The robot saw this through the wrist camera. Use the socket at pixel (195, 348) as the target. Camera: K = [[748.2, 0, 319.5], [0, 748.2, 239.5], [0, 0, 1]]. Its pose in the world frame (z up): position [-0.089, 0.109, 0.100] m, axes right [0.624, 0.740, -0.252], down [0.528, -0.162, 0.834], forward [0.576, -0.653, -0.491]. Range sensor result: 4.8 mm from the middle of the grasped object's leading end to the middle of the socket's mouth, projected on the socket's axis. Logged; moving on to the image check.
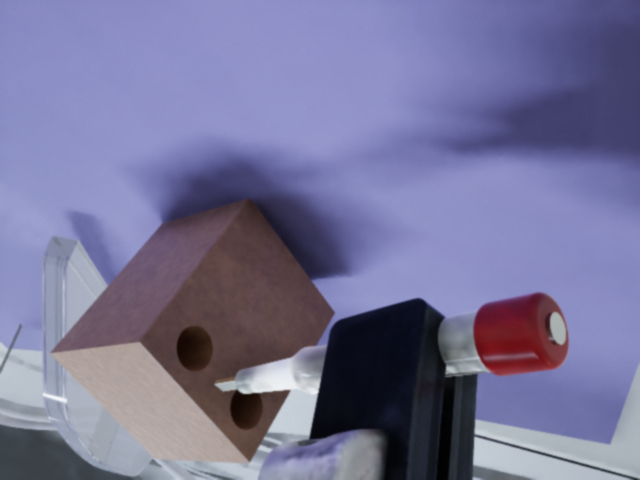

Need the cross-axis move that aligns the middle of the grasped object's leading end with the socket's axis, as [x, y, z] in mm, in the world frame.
[-6.3, 0.0, -6.4]

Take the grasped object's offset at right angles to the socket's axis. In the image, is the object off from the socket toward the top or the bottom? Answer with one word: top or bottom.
bottom

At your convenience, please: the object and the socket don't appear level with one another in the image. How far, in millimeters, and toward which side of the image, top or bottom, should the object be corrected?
Toward the top, 8.7 mm

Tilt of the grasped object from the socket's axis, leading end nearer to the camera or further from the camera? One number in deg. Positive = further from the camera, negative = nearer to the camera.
+1

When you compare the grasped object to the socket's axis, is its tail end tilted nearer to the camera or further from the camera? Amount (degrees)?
Nearer, 1°

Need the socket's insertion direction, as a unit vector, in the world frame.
[0.00, -1.00, 0.00]

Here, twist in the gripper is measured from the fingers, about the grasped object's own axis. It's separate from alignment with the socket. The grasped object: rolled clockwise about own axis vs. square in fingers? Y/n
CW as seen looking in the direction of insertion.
Yes

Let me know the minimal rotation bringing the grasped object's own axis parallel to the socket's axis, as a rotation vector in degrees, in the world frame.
[3, 0, -3]

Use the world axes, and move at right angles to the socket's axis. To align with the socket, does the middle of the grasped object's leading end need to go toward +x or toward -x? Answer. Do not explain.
-x

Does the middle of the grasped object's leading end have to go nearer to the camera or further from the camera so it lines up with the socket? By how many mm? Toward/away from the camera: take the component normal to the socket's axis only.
Nearer, 2.5 mm

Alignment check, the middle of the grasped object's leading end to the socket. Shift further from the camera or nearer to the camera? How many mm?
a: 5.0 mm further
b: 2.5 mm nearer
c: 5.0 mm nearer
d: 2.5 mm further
b

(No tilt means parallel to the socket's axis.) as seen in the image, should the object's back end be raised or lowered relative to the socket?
it should be lowered.

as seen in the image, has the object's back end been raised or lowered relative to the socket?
it's been raised.

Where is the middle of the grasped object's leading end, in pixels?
(219, 385)

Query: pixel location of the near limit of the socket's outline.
(176, 349)

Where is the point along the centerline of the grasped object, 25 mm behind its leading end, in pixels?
(298, 372)

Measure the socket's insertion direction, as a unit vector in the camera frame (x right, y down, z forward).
[-0.74, 0.16, 0.65]

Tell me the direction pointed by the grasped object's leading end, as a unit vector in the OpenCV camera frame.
[-0.72, 0.23, 0.65]

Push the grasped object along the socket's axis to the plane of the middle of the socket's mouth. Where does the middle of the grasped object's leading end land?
(205, 386)

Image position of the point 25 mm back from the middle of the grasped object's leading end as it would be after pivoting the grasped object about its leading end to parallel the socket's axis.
(300, 381)
